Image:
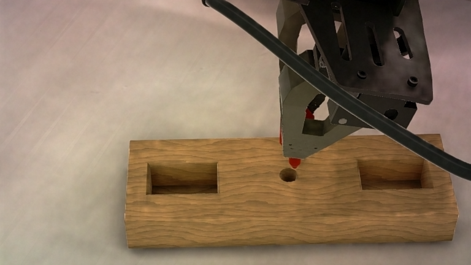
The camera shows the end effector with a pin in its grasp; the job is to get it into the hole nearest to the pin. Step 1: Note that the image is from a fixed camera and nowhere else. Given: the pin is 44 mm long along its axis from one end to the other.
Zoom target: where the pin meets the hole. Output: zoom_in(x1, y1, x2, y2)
zoom_in(250, 130, 350, 230)
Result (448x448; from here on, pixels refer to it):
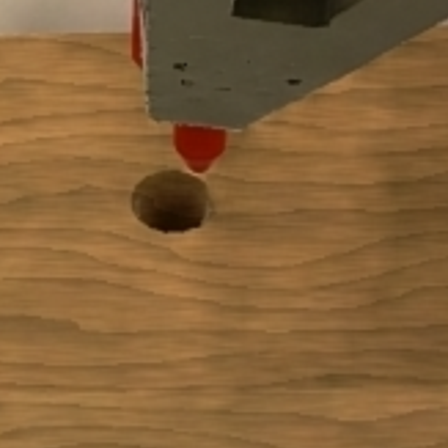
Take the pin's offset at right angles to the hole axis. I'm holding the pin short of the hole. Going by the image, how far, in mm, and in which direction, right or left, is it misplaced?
3 mm, right
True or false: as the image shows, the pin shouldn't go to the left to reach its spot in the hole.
False
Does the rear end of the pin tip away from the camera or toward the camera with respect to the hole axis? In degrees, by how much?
3 degrees toward
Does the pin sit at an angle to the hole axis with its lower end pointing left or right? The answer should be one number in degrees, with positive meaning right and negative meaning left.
0
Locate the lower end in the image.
(198, 164)
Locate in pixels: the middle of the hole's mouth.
(172, 201)
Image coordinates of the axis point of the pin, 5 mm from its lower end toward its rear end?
(199, 140)
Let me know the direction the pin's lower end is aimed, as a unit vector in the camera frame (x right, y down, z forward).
[0.01, 0.65, 0.76]
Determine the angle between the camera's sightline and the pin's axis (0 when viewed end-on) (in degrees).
39
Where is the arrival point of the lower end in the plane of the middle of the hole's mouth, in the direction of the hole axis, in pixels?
(196, 201)
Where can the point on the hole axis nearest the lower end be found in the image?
(174, 165)
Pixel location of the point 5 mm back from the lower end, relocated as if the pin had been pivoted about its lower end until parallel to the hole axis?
(199, 138)
